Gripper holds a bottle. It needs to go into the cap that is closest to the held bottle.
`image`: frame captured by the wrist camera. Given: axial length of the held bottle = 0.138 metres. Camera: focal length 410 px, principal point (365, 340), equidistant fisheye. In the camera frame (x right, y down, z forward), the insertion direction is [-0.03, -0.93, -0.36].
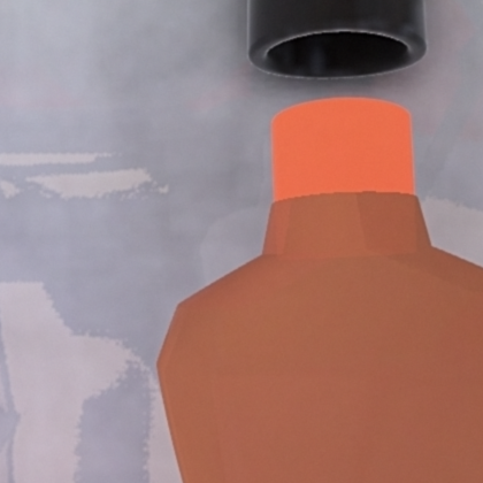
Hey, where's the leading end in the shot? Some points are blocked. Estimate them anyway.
(341, 120)
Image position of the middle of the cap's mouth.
(337, 57)
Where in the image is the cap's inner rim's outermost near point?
(336, 32)
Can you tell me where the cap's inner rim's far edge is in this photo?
(338, 75)
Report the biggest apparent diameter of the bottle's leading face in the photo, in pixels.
139
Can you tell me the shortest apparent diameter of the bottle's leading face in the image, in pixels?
39
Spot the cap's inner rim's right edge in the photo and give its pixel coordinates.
(409, 57)
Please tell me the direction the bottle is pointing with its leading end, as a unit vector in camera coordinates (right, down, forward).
[-0.04, -0.97, -0.24]
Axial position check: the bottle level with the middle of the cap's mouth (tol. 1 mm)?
no
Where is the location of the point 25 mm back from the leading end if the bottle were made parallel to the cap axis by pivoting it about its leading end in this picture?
(346, 264)
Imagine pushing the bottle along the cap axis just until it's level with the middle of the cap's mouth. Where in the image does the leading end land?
(338, 53)
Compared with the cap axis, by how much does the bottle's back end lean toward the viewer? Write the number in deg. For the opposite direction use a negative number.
7
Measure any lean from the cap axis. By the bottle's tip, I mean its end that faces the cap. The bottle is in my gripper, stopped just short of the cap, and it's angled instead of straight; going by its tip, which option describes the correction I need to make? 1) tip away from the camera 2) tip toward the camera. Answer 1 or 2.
2
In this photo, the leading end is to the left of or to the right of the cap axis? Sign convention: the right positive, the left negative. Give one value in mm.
0.2
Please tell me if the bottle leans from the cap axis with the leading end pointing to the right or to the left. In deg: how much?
0°
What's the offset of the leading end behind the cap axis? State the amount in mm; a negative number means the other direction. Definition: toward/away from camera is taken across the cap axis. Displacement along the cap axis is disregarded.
-2.2
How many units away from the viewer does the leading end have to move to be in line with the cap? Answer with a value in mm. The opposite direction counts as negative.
2.2
